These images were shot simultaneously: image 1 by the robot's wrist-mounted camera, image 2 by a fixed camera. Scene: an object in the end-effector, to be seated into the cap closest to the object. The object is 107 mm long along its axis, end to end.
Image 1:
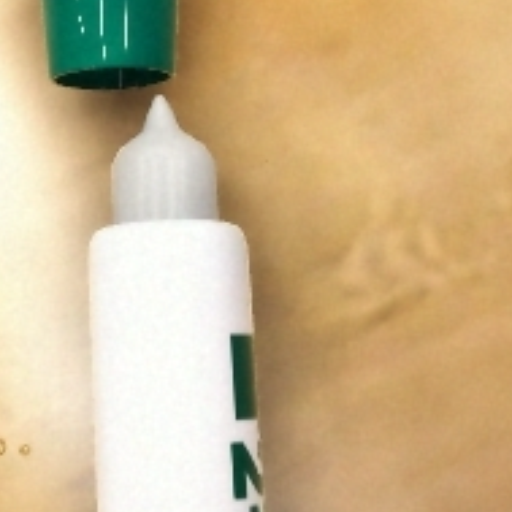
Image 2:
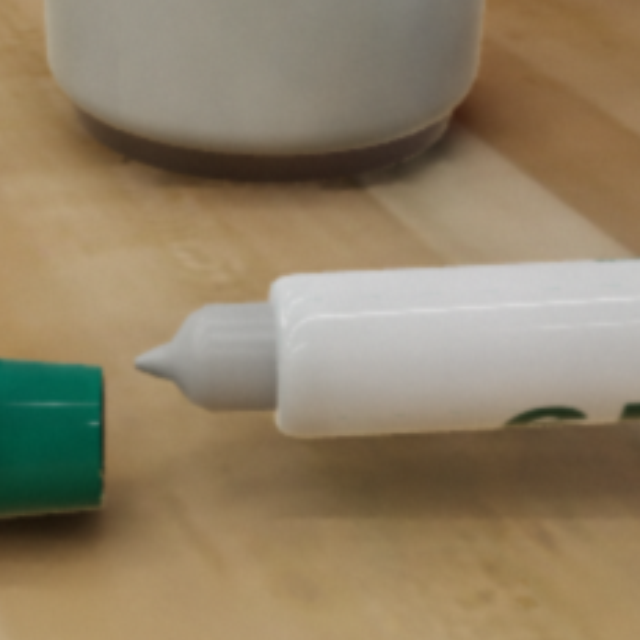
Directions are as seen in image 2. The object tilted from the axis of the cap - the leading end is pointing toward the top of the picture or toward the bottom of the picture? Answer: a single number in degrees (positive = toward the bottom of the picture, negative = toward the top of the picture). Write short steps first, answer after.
Leading end at (134, 363)
50 mm back along its center line: (595, 341)
If it were straight, that would be at (594, 361)
The difference has a component of 19.9 px toward the top of the picture
At about 9.22 px/mm, that's 19.9 / 9.22 = 2.2 mm
Its back end leans asin(2.2 / 50) = 3° that way, so its leading end points toward the bottom of the picture
=> +3
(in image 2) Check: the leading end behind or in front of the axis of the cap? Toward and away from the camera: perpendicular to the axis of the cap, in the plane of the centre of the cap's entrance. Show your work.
Image 2: leading end at (134, 363), cap at (102, 436)
Image 1: leading end at (159, 96), cap at (112, 78)
Let g be the gap along the axis, d the offset away from image 2's camera, and s the offset downward in image 2
s ≈ -7.8 mm
In image 2 it looks 3.4 mm out along the axis: 1.0 g + 0.02 d = 3.4
In image 1 it looks 5.3 mm across the axis (right is positive): 0.89 d - 0.46 s = 5.3
Solving: g = 3.4 mm, d = 1.9 mm
=> Behind
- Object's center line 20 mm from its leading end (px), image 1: (168, 273)
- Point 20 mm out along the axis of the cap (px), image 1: (118, 248)
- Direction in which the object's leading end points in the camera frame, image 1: [-0.03, -0.97, 0.23]
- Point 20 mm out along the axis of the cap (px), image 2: (290, 435)
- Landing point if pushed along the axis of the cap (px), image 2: (103, 363)
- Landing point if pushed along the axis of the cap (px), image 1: (158, 67)
